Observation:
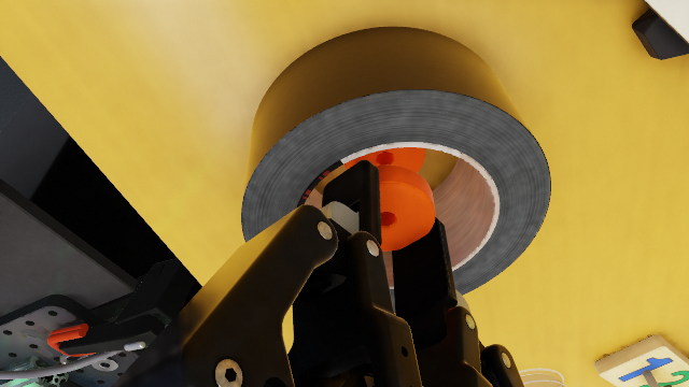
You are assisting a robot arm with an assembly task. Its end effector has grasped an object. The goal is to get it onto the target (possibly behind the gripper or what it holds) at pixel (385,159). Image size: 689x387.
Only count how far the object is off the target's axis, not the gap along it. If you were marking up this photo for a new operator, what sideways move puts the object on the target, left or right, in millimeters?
Right, 3.6 mm

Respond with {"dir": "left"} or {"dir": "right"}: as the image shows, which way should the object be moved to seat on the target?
{"dir": "right"}

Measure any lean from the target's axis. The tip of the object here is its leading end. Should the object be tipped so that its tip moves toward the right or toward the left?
Its tip should move toward the left.

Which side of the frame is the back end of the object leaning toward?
Left

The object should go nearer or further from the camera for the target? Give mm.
Further, 7.5 mm.

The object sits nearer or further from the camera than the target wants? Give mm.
Nearer, 7.5 mm.
